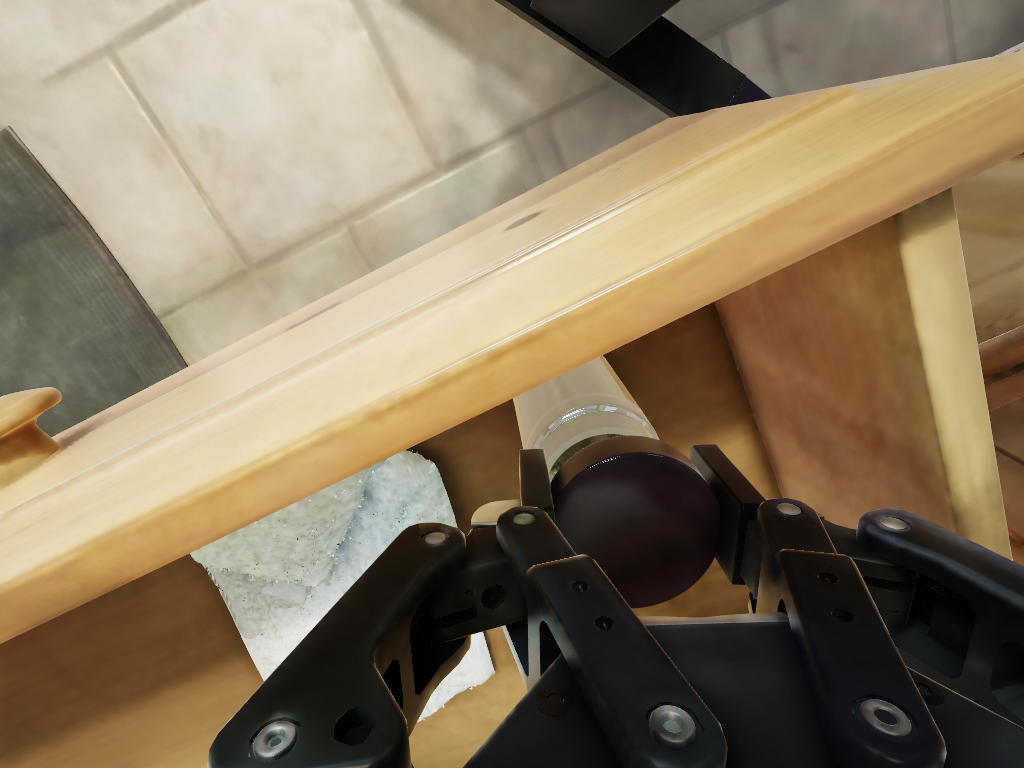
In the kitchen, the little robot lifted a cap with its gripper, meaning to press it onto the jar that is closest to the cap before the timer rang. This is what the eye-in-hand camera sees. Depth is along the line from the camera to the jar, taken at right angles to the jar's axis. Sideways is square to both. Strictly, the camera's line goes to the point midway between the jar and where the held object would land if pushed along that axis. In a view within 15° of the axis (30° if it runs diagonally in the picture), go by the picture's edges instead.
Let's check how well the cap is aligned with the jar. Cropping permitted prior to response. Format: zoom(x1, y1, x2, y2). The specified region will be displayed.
zoom(400, 320, 720, 640)
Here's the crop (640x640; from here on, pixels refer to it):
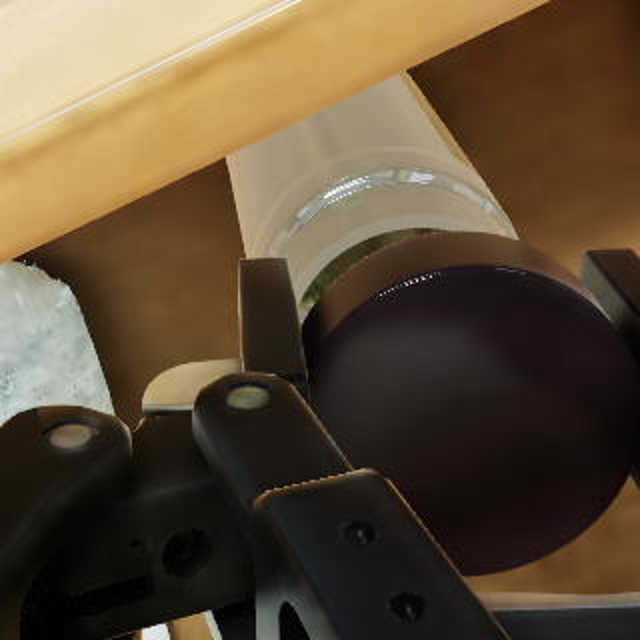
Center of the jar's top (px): (409, 335)
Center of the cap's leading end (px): (450, 382)
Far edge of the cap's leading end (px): (504, 512)
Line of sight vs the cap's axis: 31°
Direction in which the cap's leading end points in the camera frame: [-0.01, -0.28, 0.96]
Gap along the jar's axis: 11 mm
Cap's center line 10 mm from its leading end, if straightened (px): (470, 428)
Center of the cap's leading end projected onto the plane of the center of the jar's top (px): (431, 340)

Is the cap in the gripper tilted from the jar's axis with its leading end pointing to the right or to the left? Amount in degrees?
1° right

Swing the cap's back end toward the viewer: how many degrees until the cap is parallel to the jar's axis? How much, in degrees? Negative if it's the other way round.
-6

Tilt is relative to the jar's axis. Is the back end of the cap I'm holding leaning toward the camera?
Yes.

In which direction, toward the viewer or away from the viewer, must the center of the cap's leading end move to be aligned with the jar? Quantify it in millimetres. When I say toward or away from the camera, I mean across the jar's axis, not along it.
2 mm toward

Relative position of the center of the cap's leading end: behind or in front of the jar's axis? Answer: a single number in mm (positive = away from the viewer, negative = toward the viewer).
2
